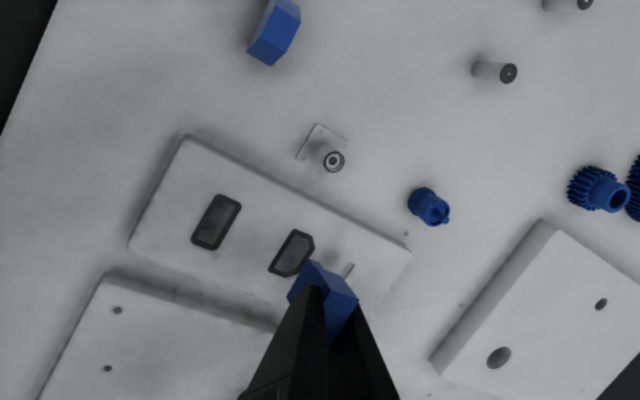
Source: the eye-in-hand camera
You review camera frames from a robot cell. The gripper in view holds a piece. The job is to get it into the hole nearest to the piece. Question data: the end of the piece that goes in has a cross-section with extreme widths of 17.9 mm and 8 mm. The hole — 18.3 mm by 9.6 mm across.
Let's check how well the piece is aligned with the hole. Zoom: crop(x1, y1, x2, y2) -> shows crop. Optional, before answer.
crop(230, 200, 370, 340)
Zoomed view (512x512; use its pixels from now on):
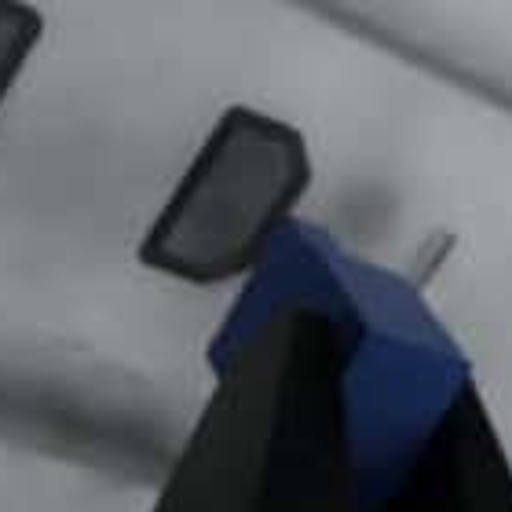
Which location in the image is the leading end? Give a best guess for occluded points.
(275, 294)
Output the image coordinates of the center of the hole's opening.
(232, 202)
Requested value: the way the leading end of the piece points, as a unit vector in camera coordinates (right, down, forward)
[-0.33, -0.32, 0.89]
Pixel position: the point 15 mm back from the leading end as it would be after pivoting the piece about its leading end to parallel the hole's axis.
(311, 381)
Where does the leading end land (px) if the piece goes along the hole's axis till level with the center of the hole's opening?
(236, 202)
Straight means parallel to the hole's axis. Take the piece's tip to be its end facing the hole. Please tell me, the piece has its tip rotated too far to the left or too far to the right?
Too far to the left.
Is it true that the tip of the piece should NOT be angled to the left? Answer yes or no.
yes
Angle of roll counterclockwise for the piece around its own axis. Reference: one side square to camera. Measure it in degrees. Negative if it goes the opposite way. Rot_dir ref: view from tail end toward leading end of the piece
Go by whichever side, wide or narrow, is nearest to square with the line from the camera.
+33
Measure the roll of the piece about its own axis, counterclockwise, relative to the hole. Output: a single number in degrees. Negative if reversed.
0
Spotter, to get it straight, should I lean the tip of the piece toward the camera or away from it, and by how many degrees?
Toward the camera, 2°
